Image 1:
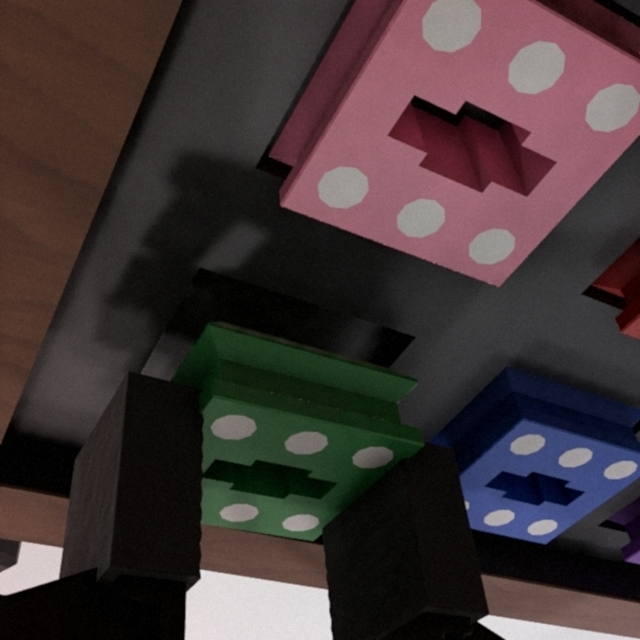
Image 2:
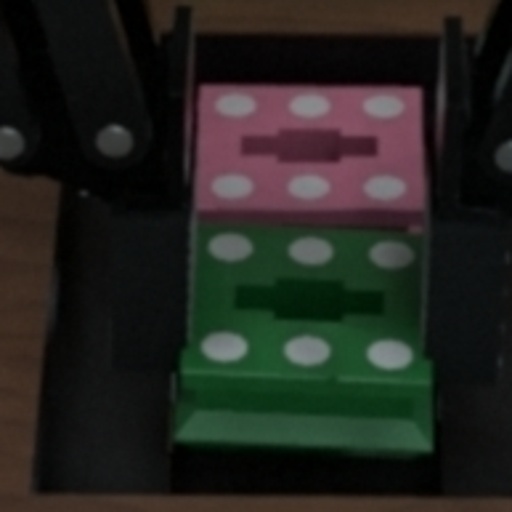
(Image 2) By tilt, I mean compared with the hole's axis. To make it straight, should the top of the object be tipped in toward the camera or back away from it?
It should be tipped 3 degrees back away from the camera.
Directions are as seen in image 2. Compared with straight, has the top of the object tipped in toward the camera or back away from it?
It has tipped 3 degrees in toward the camera.
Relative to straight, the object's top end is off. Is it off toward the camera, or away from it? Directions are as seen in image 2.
toward
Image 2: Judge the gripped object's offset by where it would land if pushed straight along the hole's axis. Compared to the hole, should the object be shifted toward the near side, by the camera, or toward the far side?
Toward the near side, 1 mm.
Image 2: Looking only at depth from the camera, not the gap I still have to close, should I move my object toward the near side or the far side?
Toward the near side.
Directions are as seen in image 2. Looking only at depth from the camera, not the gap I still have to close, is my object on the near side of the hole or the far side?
It's on the far side.
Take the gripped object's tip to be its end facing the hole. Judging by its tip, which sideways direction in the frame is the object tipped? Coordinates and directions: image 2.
Left
